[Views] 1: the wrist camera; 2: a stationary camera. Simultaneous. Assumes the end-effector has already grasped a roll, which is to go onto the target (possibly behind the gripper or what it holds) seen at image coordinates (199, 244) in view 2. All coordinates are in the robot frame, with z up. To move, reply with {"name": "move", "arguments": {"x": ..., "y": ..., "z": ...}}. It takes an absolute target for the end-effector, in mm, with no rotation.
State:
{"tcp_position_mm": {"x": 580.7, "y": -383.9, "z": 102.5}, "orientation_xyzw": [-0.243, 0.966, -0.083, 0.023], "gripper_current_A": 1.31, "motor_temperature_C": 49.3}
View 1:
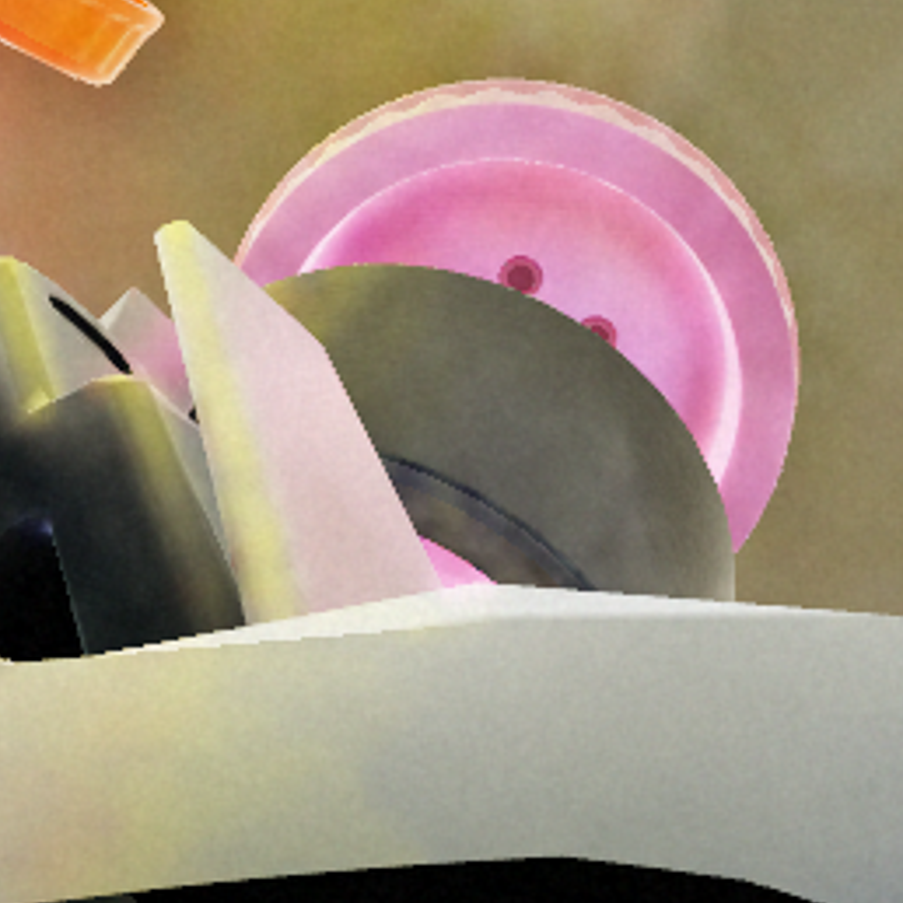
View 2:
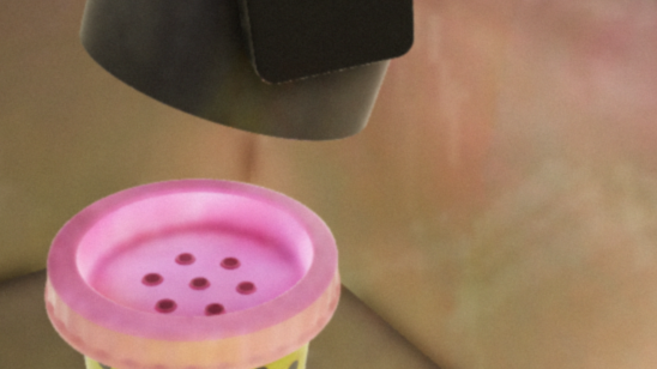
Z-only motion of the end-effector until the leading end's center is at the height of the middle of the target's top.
{"name": "move", "arguments": {"x": 580.7, "y": -383.9, "z": 69.5}}
